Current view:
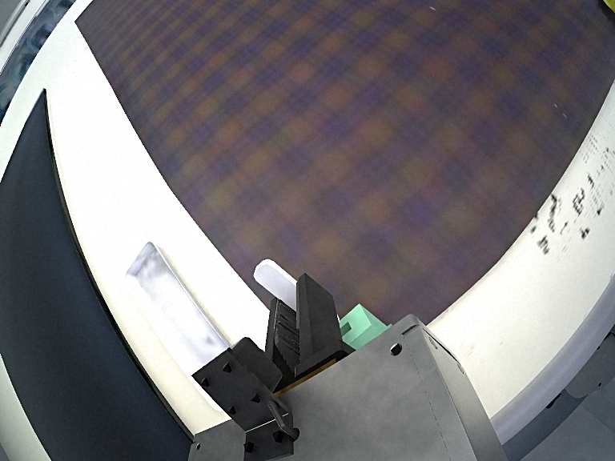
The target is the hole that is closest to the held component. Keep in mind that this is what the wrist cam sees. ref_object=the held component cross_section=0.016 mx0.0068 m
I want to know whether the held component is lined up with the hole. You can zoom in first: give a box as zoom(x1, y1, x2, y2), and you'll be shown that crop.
zoom(260, 270, 360, 370)
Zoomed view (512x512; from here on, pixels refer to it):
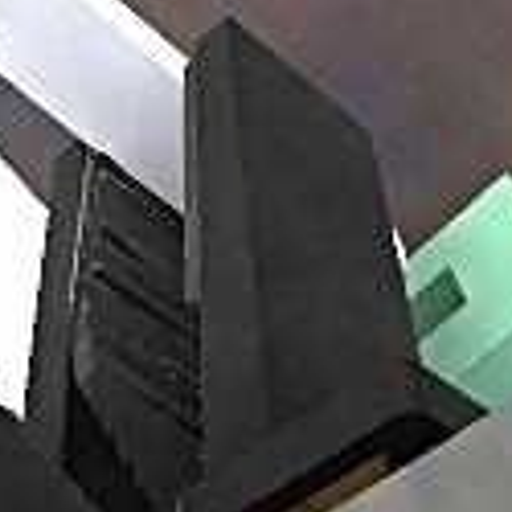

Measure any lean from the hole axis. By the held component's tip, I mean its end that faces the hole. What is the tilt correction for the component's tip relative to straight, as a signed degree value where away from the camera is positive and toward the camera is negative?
+4°

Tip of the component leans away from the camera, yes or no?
No

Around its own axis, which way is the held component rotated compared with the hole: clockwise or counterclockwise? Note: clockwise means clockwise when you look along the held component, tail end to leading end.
Clockwise

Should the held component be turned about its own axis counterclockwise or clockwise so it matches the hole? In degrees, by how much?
Counterclockwise, 7°

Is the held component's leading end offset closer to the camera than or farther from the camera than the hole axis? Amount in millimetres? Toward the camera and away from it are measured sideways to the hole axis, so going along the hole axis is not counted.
Farther, 0.1 mm

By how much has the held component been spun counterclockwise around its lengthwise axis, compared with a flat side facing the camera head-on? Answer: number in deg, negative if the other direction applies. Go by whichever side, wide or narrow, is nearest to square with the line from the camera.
-27

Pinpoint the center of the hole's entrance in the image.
(413, 321)

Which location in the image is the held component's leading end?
(379, 293)

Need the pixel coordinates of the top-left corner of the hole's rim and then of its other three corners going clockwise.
(361, 339), (449, 264), (467, 302), (376, 378)

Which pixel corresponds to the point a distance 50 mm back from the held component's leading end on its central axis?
(132, 97)

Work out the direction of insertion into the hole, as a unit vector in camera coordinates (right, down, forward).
[0.69, 0.63, 0.36]

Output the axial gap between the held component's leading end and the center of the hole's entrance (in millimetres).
8.4 mm

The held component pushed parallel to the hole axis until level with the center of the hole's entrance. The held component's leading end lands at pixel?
(415, 318)

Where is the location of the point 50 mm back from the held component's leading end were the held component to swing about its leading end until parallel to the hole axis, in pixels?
(132, 114)

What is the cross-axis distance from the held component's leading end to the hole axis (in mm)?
0.6 mm
